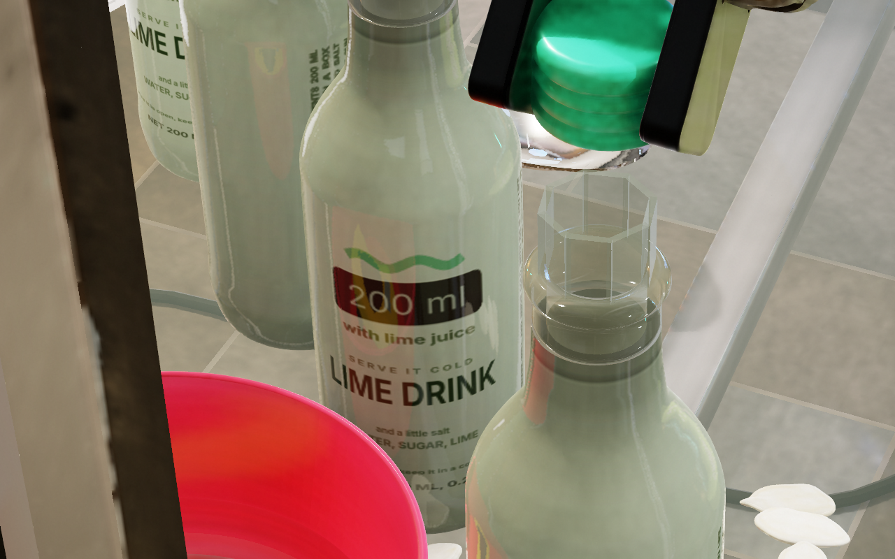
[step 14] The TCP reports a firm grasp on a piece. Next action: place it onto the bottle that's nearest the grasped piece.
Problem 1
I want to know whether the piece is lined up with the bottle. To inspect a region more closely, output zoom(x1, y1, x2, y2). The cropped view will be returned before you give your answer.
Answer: zoom(460, 0, 770, 310)
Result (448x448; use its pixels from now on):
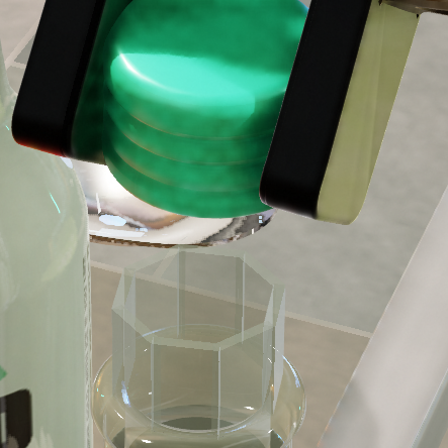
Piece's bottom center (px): (213, 153)
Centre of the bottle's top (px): (198, 296)
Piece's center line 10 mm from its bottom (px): (215, 84)
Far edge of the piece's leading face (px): (214, 85)
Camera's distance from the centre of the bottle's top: 43.0 cm
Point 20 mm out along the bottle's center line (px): (200, 157)
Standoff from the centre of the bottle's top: 13.0 mm
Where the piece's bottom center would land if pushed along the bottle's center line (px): (212, 241)

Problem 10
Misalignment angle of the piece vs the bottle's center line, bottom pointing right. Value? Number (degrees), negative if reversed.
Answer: -1

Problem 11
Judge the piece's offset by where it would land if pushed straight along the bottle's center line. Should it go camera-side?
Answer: Yes.

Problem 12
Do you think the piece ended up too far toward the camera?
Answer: No

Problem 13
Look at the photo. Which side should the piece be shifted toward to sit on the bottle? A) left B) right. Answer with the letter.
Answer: A

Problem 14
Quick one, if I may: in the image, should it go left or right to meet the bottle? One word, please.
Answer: left

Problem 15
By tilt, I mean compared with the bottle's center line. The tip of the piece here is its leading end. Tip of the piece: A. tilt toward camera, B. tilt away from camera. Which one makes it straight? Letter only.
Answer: A
